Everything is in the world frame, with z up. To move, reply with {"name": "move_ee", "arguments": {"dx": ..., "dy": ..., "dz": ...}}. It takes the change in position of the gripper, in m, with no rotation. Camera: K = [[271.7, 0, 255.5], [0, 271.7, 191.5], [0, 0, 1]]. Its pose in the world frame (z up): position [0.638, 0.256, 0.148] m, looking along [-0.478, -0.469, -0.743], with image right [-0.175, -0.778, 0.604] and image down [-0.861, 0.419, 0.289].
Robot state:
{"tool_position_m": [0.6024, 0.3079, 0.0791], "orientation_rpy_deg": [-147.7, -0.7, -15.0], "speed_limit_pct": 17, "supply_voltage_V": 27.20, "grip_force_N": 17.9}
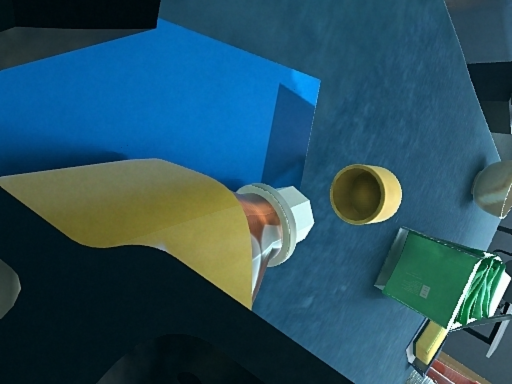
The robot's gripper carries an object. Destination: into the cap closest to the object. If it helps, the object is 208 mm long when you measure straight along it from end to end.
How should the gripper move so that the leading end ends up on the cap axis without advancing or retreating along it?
{"name": "move_ee", "arguments": {"dx": 0.0090, "dy": -0.0044, "dz": 0.0062}}

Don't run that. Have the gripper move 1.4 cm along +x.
{"name": "move_ee", "arguments": {"dx": 0.0140, "dy": 0.0000, "dz": 0.0000}}
